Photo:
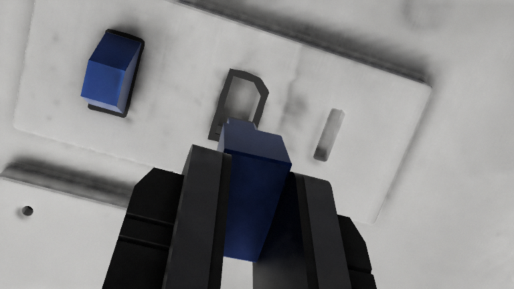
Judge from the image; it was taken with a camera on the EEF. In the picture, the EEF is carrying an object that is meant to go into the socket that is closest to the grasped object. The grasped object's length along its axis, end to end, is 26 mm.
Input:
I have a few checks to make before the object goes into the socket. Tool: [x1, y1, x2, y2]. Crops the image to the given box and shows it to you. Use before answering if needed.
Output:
[140, 40, 380, 280]
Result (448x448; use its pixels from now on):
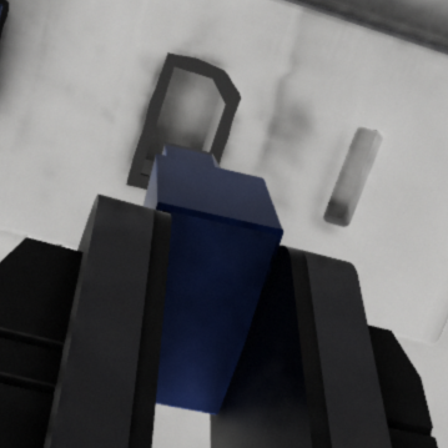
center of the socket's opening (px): (186, 130)
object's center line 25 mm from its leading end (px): (193, 314)
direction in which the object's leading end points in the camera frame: [-0.07, -0.35, 0.93]
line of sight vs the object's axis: 22°
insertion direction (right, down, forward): [-0.08, -0.31, 0.95]
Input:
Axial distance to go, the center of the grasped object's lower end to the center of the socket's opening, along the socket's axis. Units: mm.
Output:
Unclear when looking along the axis: roughly 28 to 43 mm. A side view would help.
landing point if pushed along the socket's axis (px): (175, 142)
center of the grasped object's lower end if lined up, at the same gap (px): (198, 200)
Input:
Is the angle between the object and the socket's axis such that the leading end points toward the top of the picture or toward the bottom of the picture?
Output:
up
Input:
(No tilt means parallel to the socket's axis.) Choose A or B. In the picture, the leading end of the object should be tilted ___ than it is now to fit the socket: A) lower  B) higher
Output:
A
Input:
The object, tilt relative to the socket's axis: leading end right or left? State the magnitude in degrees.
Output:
0°
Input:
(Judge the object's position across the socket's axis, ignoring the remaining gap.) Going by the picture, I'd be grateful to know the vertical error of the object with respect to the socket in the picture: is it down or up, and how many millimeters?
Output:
Down, 2 mm
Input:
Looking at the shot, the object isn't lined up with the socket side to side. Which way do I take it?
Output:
Right
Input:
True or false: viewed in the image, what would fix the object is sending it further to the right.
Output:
True
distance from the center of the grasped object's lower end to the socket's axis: 3 mm
